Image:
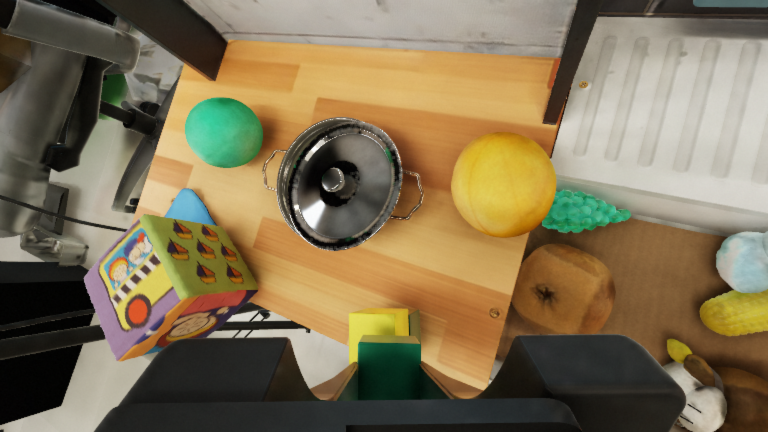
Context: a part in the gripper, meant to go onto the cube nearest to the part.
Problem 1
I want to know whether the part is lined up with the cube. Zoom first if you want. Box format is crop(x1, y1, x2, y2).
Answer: crop(320, 242, 510, 432)
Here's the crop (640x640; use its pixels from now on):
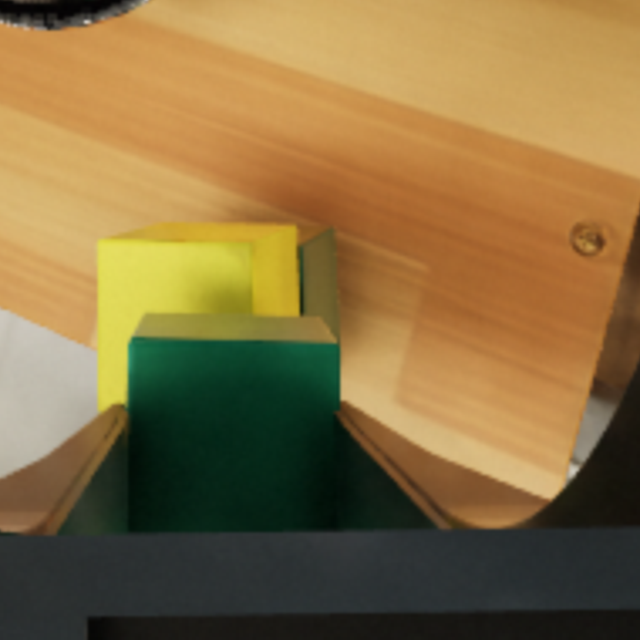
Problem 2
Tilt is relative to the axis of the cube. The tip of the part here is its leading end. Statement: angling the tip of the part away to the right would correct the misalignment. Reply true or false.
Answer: true
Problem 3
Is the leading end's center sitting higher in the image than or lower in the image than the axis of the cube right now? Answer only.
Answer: lower
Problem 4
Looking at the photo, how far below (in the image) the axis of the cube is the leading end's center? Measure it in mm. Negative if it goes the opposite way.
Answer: +9.4
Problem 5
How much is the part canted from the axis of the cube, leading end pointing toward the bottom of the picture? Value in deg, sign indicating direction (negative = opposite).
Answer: +4.6
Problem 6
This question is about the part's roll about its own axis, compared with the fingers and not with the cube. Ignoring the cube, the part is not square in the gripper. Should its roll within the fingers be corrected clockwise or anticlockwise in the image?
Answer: Anticlockwise
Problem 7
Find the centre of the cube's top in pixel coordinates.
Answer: (172, 329)
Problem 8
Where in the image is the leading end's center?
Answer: (230, 409)
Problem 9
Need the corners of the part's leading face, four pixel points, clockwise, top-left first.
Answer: (142, 311), (321, 315), (320, 513), (135, 507)
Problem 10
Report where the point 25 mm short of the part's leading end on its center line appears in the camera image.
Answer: (231, 449)
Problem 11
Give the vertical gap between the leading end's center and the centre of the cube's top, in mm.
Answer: 8.8 mm
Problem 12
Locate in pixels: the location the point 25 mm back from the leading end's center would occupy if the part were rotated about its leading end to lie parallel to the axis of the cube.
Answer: (170, 461)
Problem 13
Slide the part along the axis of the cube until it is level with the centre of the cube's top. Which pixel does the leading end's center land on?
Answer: (247, 395)
